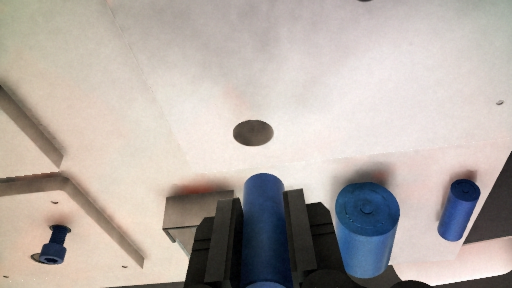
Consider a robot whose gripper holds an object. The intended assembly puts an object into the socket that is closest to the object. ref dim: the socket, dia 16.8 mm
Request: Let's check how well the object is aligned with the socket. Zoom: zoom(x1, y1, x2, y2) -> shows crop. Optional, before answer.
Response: zoom(150, 28, 410, 288)
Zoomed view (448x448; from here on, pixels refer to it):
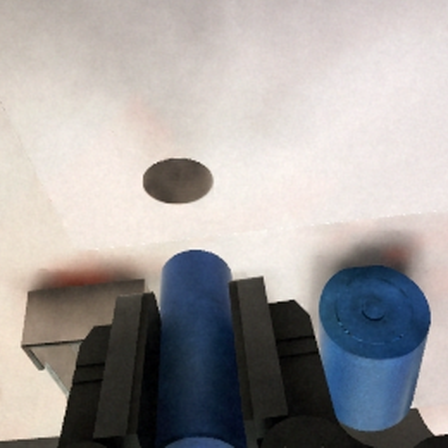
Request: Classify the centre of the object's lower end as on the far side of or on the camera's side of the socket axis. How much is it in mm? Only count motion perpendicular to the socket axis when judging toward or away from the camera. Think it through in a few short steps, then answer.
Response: Leading end at (196, 276), socket at (177, 182)
Gap along the axis ≈ 23.4 mm
Pushed straight in, it lands at (193, 194)
Its miss has a component of 13.1 px away from the camera
Scale that way ≈ 2.63 px/mm
Offset = 13.1 / 2.63 = 5.0 mm
Answer: 5.0 mm to the far side
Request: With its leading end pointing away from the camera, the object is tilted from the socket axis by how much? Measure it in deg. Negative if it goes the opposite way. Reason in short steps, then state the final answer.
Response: If it were straight, the object would be seen about 58° from end-on
It's seen about 39° from end-on
Its rear end leans 58 - 39 = 19° towards the camera, so its leading end points away from the camera
Answer: 19
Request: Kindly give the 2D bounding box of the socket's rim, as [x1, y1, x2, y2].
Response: [142, 158, 213, 203]
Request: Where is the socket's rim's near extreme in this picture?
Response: (176, 158)
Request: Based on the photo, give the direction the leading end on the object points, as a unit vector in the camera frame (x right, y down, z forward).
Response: [0.01, -0.54, 0.84]
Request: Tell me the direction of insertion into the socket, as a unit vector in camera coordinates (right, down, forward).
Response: [-0.02, -0.78, 0.62]
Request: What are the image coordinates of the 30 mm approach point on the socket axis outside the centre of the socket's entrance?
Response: (179, 291)
